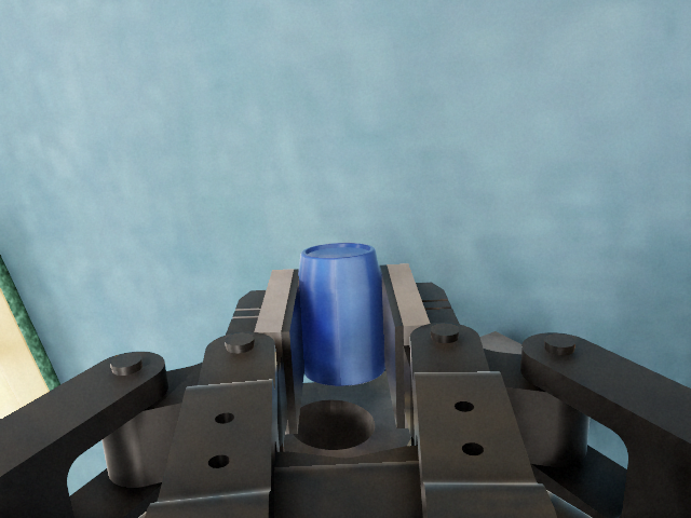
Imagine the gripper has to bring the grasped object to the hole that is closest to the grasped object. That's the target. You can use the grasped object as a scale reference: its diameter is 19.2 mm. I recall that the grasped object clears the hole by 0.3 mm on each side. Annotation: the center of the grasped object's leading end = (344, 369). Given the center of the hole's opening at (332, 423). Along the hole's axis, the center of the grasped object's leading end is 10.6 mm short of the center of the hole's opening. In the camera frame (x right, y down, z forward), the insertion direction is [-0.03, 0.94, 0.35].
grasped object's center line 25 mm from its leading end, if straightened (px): (347, 271)
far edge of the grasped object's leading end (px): (345, 355)
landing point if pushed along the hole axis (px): (343, 408)
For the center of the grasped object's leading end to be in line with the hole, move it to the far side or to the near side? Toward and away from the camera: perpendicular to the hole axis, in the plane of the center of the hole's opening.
near side
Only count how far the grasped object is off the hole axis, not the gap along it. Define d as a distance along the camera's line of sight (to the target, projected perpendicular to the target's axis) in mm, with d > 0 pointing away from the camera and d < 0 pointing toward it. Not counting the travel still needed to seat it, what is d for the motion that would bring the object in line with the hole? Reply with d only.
-6.3
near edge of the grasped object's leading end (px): (343, 386)
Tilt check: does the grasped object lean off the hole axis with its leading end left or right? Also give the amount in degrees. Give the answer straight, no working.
right, 5°
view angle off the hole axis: 55°
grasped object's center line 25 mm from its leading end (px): (338, 266)
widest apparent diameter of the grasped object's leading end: 82 px
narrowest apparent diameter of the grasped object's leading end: 32 px
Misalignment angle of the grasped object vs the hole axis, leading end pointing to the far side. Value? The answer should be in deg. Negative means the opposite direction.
-8
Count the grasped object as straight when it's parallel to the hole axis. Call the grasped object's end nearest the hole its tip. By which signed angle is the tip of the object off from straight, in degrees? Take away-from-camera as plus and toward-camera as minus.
-8°
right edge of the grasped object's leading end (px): (385, 368)
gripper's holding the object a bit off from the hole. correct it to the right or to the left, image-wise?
to the left
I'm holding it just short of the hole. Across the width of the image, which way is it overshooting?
To the right.
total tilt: 9°
